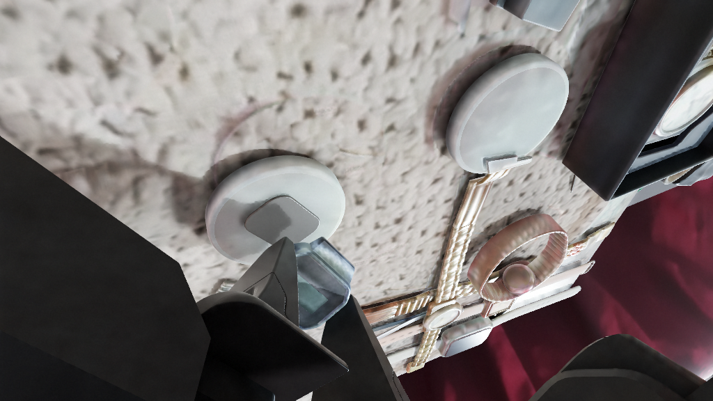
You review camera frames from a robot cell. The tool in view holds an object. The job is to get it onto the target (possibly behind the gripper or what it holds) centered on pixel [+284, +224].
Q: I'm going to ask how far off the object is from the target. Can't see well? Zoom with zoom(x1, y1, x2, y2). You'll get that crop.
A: zoom(160, 150, 360, 350)
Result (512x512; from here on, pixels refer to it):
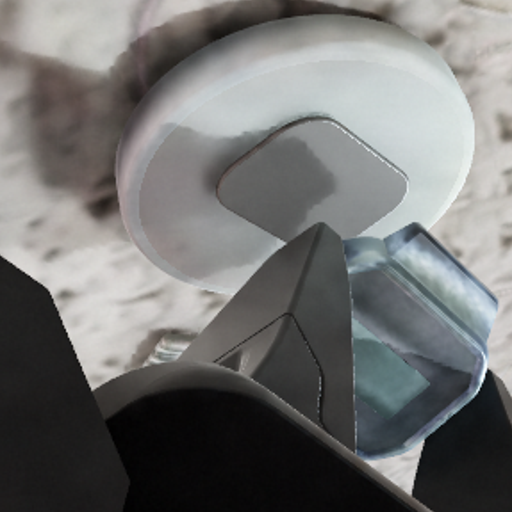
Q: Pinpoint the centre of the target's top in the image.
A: (318, 191)
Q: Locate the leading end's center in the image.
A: (364, 337)
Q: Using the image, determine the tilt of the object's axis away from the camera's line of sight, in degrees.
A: 36
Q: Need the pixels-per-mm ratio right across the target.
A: 6.4
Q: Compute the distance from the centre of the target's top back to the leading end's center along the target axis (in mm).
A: 21
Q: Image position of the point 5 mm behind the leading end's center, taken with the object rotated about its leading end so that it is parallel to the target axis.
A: (373, 364)
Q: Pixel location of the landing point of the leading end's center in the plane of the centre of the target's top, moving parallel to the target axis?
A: (330, 236)
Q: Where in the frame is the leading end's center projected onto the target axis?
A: (353, 294)
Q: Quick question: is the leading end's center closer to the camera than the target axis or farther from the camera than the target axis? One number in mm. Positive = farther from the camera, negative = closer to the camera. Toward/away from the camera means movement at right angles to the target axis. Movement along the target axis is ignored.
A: 12
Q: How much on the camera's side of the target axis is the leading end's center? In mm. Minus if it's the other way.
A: -12
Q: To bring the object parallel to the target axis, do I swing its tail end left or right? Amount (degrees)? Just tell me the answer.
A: 2° right
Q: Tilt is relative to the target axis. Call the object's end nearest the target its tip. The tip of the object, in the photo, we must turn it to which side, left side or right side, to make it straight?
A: left
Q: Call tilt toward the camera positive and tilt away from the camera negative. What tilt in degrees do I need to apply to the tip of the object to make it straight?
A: +22°
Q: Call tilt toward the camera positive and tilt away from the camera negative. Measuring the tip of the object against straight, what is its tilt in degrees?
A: -22°
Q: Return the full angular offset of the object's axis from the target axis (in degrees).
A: 22
